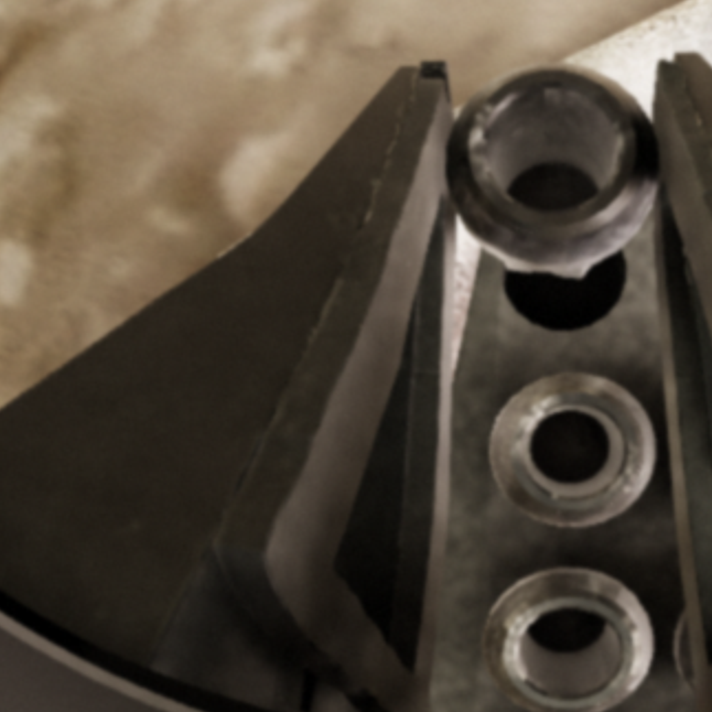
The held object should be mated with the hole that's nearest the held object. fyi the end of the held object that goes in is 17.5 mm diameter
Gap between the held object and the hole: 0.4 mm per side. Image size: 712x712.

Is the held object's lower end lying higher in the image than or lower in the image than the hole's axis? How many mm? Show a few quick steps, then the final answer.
Leading end at (552, 215), hole at (563, 271)
Gap along the axis ≈ 27.8 mm
Pushed straight in, it lands at (550, 256)
Its miss has a component of 14.8 px up in the image
Scale that way ≈ 6.42 px/mm
Offset = 14.8 / 6.42 = 2.3 mm
Answer: higher, 2.3 mm
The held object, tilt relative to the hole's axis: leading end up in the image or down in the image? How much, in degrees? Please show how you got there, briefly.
Leading end at (552, 215)
20 mm back along its center line: (552, 170)
If it were straight, that would be at (555, 173)
The difference has a component of 2.8 px up in the image
At about 9.17 px/mm, that's 2.8 / 9.17 = 0.3 mm
Its top leans asin(0.3 / 20) = 1° that way, so its leading end points down in the image
Answer: down, 1°
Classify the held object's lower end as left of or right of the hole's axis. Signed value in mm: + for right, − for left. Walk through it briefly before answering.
Leading end at (552, 215), hole at (563, 271)
Gap along the axis ≈ 27.8 mm
Pushed straight in, it lands at (550, 256)
Its miss has a component of 13.7 px left
Scale that way ≈ 6.77 px/mm
Offset = 13.7 / 6.77 = 2.0 mm
Answer: -2.0
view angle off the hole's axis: 10°
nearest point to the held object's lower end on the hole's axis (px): (569, 233)
